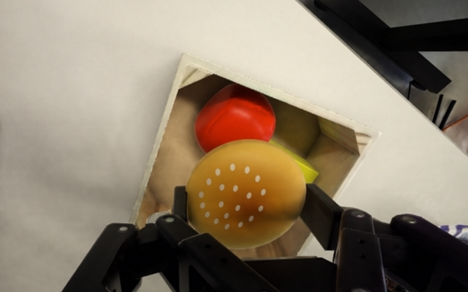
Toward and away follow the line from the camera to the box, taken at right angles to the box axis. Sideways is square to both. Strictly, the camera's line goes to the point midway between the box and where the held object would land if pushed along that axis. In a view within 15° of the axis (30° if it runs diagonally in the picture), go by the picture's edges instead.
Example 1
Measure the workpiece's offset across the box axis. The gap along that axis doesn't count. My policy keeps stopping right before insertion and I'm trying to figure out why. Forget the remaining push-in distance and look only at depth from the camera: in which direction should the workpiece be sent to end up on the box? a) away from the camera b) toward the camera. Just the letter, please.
a
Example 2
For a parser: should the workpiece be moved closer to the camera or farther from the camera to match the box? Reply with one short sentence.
It should be moved farther from the camera.
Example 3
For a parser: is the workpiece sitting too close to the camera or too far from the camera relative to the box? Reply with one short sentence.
It is too close to the camera.
